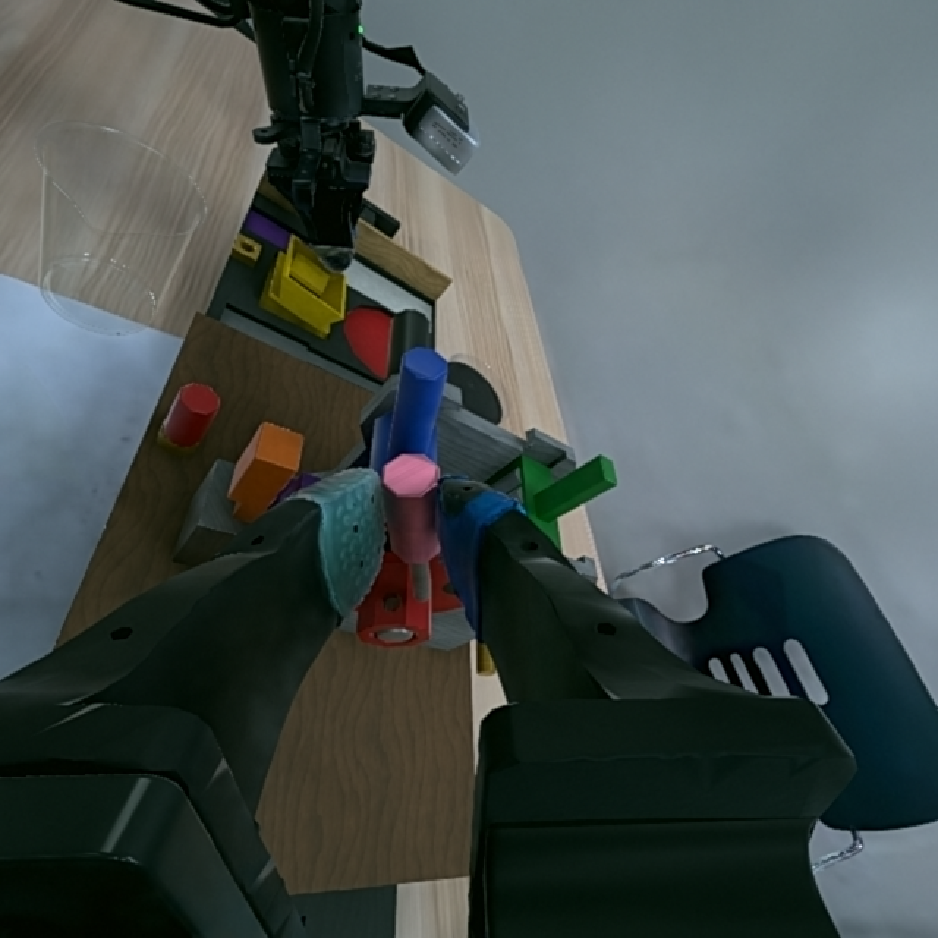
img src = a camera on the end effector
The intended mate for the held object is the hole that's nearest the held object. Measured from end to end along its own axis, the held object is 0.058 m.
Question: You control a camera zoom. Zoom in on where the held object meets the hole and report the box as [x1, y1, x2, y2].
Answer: [360, 530, 510, 680]
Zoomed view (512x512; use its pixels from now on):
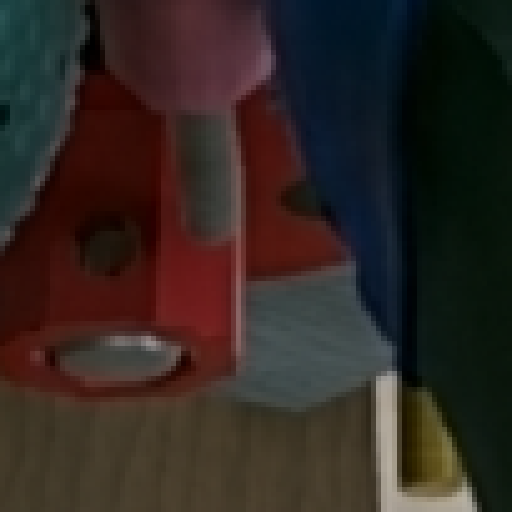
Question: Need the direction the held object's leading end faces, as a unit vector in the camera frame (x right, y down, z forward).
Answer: [-0.03, 0.64, 0.77]
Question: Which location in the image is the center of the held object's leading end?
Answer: (211, 228)
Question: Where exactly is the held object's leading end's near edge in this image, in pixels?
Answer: (217, 251)
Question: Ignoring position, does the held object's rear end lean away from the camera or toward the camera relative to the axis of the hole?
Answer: away
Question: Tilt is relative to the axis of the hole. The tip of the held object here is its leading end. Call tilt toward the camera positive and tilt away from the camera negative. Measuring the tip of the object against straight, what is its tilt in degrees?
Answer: +4°
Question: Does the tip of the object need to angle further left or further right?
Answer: Further right
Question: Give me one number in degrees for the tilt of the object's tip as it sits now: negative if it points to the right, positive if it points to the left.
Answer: +2°
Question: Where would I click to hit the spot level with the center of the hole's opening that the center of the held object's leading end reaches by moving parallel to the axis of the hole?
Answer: (212, 233)
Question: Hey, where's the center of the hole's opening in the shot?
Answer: (105, 243)
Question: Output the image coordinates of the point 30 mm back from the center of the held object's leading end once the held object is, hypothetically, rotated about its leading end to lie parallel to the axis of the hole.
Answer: (189, 74)
